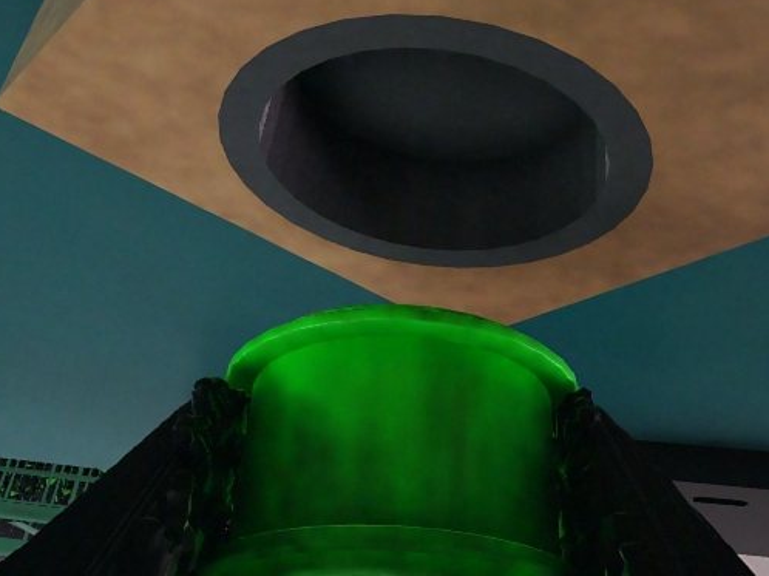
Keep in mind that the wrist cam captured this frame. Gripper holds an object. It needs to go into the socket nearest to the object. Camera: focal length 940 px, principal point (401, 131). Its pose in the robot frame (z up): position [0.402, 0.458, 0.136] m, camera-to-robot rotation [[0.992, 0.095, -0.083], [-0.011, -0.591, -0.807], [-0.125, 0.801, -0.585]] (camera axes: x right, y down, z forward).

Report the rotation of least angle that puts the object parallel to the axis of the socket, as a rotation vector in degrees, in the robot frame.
[3, -5, 0]

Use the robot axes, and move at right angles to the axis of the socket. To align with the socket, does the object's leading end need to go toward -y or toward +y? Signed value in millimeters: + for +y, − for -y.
9.4

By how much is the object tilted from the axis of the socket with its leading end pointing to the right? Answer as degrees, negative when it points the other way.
-5

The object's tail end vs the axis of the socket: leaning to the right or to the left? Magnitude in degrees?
5° right

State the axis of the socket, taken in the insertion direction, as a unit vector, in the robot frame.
[0.00, 0.00, -1.00]

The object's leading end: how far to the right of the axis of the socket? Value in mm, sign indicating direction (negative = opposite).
-0.1

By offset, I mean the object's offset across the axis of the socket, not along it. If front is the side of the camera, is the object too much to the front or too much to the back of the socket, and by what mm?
Too much to the back, 9.4 mm.

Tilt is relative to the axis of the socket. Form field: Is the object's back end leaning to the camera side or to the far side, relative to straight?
The back end leans 4° to the camera side.

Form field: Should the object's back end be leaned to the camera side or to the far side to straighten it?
The back end should be leaned 4° to the far side.
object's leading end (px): (402, 379)
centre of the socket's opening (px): (430, 163)
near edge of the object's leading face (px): (412, 293)
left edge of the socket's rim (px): (259, 141)
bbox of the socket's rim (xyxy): [259, 48, 608, 250]
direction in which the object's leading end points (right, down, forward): [0.04, -0.77, 0.64]
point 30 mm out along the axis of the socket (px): (393, 452)
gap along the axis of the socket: 19.8 mm
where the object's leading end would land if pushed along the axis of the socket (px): (424, 210)
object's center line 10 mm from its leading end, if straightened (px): (388, 482)
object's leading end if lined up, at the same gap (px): (407, 341)
